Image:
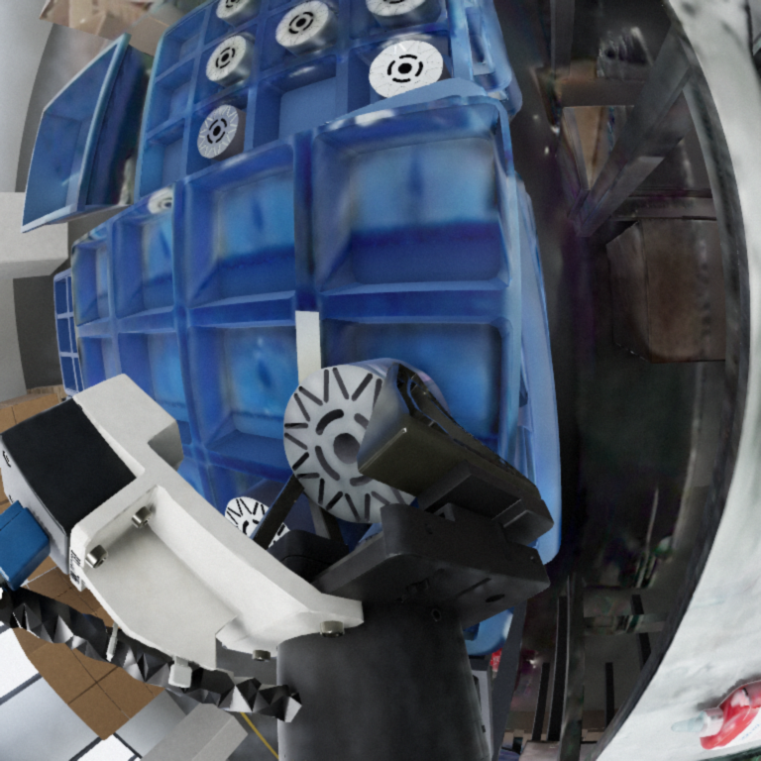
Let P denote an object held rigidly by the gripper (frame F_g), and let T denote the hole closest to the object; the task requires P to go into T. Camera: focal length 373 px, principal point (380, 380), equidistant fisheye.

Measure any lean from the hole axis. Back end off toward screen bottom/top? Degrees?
Toward screen top, 5°

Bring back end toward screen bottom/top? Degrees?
Toward screen bottom, 5°

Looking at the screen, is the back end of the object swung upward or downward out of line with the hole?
upward

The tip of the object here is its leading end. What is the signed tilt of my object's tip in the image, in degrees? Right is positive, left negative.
4°

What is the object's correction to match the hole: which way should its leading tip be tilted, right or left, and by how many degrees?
Left, 4 degrees

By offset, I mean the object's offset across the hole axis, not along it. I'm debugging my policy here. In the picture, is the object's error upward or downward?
Downward

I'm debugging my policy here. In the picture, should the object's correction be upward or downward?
Upward

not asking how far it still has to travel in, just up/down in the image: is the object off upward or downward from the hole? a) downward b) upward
a

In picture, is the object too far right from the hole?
No

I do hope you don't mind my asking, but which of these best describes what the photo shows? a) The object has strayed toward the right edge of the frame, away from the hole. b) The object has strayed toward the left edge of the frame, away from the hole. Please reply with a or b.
b

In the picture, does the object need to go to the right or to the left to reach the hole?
It needs to go to the right.
